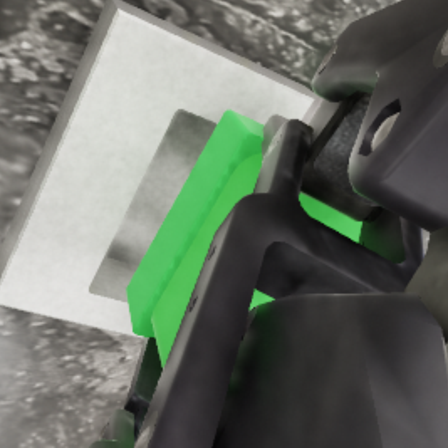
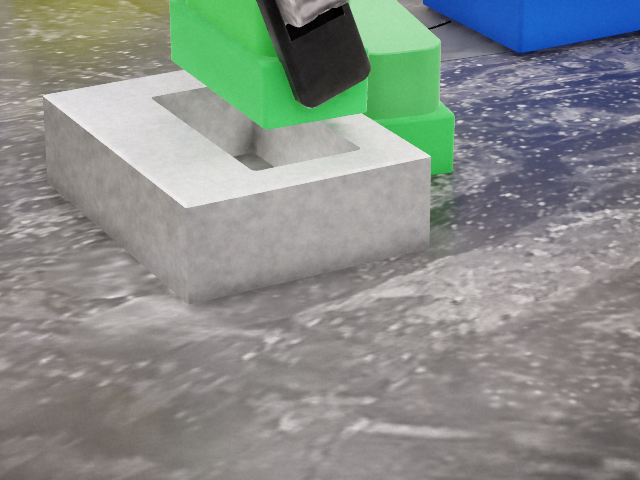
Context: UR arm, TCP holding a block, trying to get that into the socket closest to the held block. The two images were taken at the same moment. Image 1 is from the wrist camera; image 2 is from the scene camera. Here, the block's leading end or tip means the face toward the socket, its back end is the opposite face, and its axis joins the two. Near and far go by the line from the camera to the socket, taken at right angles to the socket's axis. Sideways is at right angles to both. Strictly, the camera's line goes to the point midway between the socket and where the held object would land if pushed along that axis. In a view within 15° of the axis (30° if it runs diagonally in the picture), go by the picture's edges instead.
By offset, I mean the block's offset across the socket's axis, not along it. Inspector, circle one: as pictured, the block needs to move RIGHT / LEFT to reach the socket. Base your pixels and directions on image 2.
Left

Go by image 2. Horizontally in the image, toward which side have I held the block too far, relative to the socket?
The right.

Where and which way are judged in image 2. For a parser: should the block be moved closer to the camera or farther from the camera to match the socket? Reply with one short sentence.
It should be moved closer to the camera.

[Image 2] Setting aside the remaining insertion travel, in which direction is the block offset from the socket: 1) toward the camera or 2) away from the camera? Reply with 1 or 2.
2

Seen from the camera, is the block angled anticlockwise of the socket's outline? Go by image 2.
No

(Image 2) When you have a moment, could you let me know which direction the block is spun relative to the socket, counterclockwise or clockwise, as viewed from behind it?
Clockwise

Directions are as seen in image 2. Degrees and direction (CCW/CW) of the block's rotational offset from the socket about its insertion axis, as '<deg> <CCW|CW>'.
2 CW
